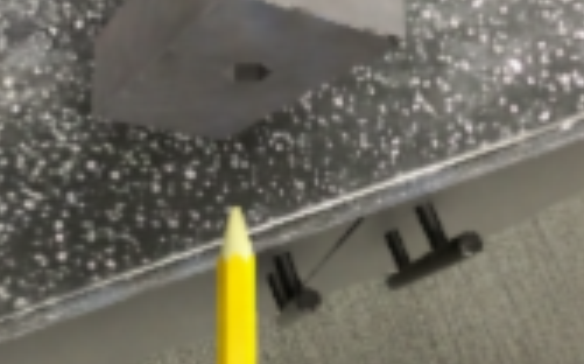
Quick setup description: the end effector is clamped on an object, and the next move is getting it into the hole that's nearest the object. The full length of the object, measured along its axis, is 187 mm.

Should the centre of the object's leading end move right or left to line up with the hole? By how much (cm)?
0.23 cm right
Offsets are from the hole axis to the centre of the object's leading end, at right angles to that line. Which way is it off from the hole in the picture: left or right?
Left
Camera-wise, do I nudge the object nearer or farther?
farther
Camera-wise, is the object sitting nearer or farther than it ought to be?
nearer
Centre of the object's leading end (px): (236, 205)
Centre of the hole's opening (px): (246, 72)
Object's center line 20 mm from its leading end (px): (236, 305)
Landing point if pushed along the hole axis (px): (235, 65)
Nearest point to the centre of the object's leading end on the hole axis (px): (247, 210)
